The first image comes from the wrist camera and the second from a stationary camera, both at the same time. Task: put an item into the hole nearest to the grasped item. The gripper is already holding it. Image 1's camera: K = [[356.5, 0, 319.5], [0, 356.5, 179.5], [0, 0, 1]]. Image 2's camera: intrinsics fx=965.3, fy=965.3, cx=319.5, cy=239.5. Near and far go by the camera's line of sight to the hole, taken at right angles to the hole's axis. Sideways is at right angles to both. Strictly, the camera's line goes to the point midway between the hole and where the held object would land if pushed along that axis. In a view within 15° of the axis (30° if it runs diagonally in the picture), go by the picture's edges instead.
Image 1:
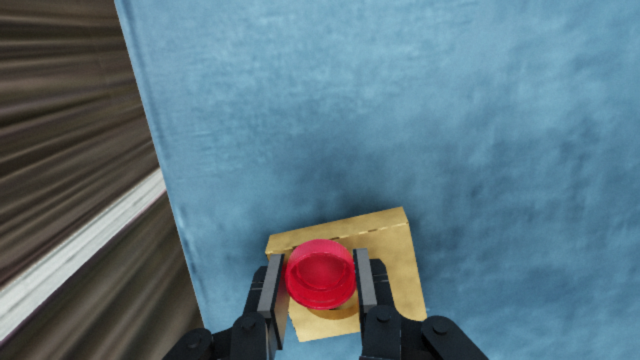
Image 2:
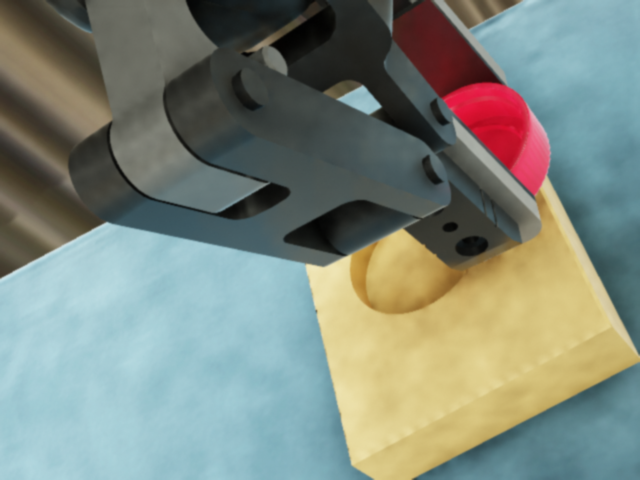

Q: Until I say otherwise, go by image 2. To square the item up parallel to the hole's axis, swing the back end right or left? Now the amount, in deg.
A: right, 1 degree
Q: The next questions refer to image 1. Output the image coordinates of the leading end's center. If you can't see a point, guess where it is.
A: (321, 265)
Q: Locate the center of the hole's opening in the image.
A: (334, 293)
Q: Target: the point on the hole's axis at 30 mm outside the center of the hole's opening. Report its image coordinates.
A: (334, 339)
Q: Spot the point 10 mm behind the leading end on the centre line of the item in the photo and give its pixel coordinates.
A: (320, 279)
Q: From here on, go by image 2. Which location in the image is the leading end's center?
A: (485, 174)
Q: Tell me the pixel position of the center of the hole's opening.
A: (413, 246)
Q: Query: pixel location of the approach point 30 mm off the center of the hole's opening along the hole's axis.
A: (342, 179)
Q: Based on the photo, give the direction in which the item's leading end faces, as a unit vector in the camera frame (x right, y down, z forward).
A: [0.58, 0.47, 0.66]
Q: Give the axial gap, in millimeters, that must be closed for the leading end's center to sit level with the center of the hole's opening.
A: 7.4 mm
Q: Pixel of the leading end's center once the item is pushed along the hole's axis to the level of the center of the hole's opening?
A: (500, 191)
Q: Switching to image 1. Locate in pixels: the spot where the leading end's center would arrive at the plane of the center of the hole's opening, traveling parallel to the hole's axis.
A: (321, 256)
